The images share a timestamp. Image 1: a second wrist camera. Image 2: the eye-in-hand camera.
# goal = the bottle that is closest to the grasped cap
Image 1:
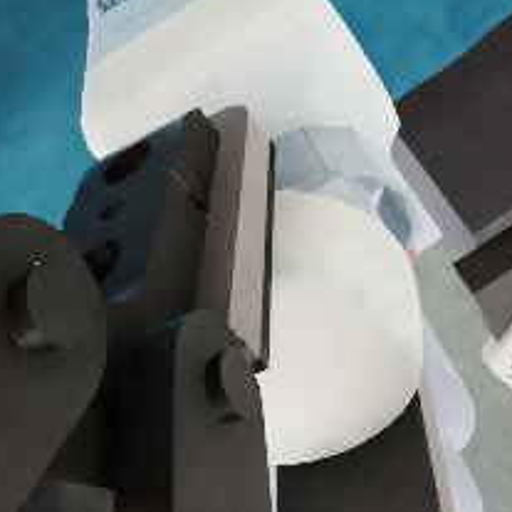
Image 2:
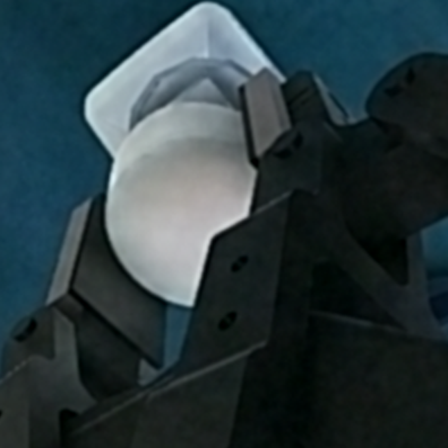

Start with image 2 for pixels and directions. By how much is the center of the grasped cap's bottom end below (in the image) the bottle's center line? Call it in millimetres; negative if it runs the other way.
+9.1

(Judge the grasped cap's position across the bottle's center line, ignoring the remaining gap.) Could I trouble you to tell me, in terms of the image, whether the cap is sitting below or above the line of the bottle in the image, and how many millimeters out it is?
Below, 9.1 mm

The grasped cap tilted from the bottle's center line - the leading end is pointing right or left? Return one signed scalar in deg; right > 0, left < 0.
-1.5

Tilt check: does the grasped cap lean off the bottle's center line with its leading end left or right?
left

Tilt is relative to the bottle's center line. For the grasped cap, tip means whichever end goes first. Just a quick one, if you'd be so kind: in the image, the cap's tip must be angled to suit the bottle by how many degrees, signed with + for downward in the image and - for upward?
+18.8°

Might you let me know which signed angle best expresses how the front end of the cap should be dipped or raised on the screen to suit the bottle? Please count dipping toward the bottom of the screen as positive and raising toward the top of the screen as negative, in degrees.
+18.8°
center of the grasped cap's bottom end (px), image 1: [280, 286]
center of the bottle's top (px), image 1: [324, 252]
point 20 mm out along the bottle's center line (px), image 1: [376, 362]
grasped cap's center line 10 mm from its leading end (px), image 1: [277, 347]
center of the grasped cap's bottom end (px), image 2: [201, 187]
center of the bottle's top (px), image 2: [206, 137]
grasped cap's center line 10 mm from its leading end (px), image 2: [202, 213]
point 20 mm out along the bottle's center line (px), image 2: [205, 151]
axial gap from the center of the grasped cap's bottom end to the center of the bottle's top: 6.0 mm
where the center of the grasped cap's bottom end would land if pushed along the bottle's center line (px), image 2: [202, 182]
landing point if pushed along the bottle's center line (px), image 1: [268, 255]

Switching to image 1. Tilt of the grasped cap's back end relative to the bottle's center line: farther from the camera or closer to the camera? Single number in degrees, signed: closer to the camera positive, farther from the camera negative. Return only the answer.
+7.2
